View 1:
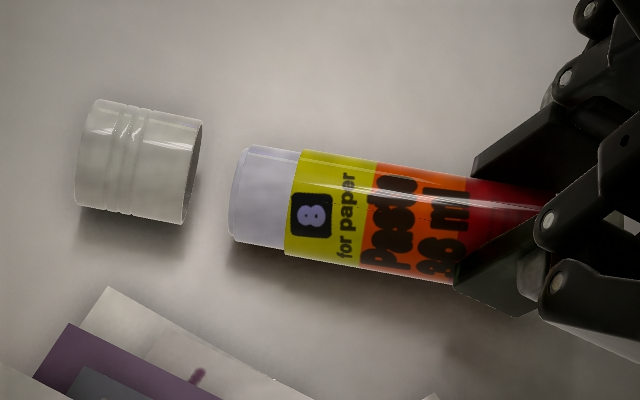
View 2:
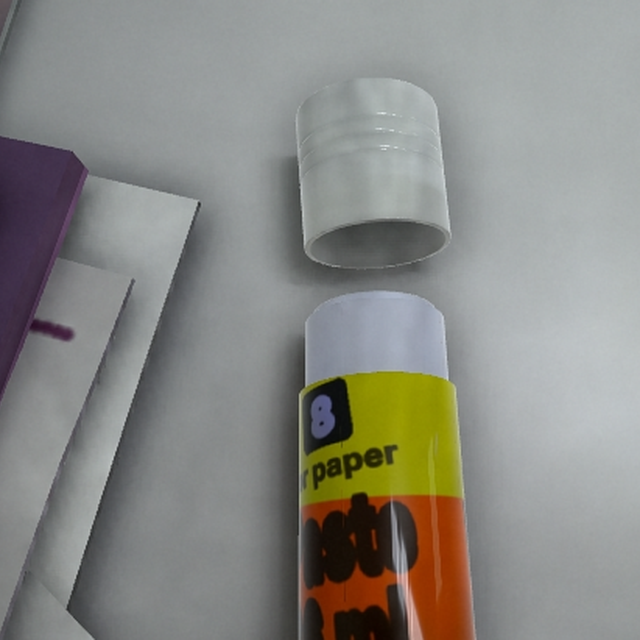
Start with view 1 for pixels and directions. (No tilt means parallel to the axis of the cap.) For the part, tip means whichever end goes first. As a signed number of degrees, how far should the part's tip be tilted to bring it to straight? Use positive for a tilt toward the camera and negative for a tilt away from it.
+7°

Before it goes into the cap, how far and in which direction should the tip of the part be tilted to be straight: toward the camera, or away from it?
7° toward the camera

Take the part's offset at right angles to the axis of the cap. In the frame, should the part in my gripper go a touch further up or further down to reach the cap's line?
up
